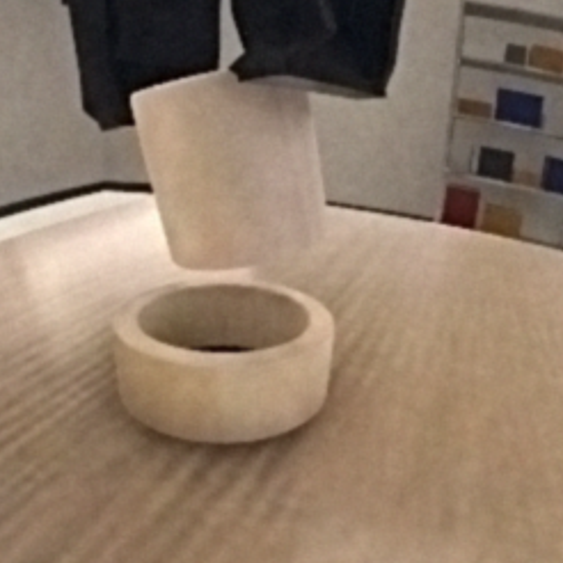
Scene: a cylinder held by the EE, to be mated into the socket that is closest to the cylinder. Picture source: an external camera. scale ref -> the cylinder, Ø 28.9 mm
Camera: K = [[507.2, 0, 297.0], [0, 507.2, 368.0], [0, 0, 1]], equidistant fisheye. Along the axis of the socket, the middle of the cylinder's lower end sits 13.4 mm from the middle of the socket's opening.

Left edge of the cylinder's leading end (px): (172, 254)
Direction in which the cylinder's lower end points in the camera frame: [0.16, 0.82, 0.55]

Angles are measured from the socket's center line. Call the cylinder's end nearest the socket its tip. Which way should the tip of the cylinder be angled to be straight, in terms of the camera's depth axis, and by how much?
Toward the camera, 4°
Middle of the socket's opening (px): (223, 312)
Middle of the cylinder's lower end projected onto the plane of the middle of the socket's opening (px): (246, 306)
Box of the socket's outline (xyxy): [137, 284, 310, 350]

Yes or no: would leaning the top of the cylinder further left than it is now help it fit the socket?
no

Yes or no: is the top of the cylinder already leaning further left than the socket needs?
yes
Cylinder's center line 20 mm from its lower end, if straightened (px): (255, 127)
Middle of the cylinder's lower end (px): (249, 238)
